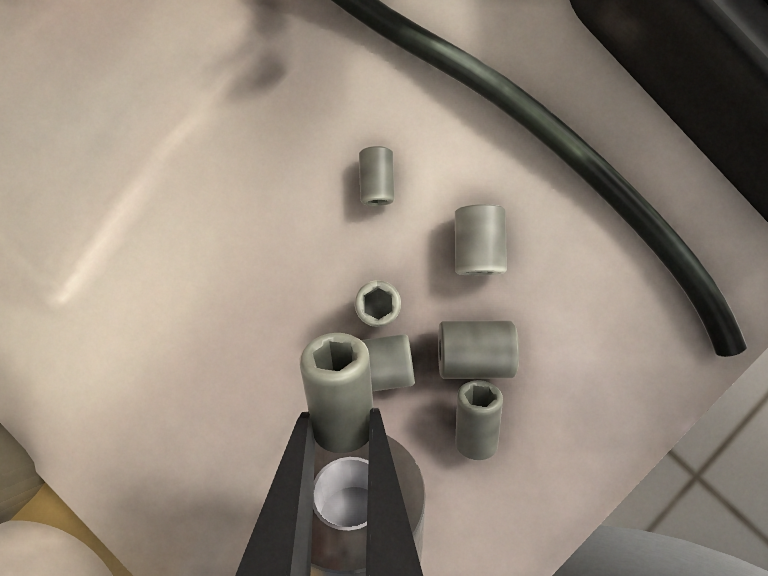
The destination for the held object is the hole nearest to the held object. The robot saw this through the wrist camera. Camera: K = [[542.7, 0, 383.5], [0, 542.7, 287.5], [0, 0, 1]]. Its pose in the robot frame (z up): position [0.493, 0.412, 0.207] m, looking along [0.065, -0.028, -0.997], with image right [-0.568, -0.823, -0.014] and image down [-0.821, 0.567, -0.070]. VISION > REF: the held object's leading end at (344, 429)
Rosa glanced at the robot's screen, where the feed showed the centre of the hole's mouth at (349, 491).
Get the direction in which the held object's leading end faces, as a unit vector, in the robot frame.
[-0.64, 0.40, -0.66]

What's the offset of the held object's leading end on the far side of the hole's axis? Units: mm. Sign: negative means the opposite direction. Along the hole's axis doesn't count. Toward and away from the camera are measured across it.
+2.3

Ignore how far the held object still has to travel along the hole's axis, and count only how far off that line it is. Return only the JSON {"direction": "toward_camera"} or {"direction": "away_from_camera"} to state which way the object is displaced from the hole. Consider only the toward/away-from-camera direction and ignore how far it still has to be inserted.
{"direction": "away_from_camera"}

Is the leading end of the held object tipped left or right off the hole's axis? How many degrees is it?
0.3° right

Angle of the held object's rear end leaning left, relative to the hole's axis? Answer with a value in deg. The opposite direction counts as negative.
+0.3

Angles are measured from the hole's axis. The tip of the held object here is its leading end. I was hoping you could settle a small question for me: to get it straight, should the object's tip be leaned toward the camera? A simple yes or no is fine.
No

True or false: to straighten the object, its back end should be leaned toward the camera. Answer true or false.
true

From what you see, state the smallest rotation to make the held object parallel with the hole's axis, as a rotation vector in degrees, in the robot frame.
[-2, -5, -1]

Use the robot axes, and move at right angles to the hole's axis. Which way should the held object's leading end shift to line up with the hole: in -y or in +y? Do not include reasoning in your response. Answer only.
+y
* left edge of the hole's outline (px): (313, 497)
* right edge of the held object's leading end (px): (374, 424)
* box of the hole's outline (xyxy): [313, 459, 384, 527]
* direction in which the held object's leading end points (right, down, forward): [0.04, 0.80, 0.60]
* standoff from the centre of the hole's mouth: 15.4 mm
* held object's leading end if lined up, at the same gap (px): (342, 442)
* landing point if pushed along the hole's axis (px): (350, 479)
